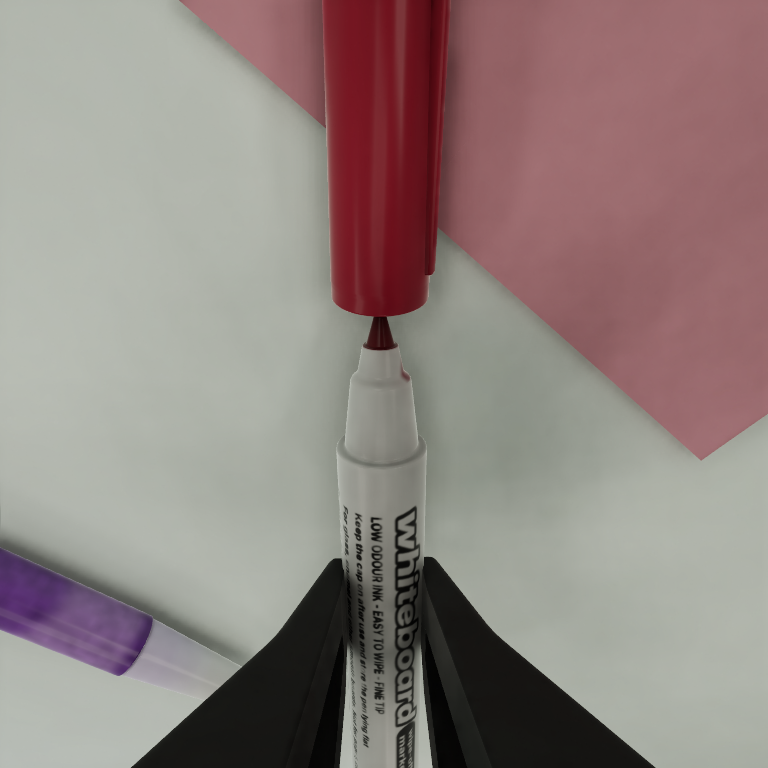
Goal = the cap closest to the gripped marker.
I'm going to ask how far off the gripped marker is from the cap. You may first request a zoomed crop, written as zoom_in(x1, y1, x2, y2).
zoom_in(280, 250, 490, 460)
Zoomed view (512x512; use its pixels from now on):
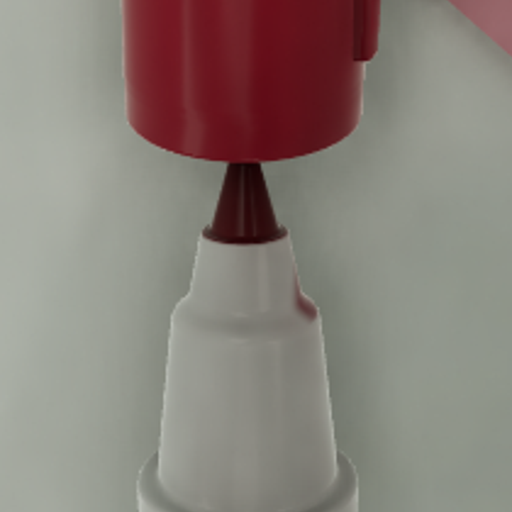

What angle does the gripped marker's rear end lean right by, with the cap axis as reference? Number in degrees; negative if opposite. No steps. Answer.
+1

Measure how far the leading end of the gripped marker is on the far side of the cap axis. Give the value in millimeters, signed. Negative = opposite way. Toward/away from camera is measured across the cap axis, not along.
0.0

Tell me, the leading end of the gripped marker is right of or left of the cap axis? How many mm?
0.0 mm

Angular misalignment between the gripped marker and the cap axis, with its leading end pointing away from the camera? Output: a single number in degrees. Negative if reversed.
+11

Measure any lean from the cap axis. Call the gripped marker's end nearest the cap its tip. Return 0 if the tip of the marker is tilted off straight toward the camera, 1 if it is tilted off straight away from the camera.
1
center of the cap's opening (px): (243, 112)
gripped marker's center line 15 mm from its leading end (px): (245, 349)
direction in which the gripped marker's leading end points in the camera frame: [-0.01, -0.93, -0.38]
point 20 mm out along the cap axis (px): (243, 362)
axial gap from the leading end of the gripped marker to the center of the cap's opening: 2.2 mm
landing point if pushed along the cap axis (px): (243, 113)
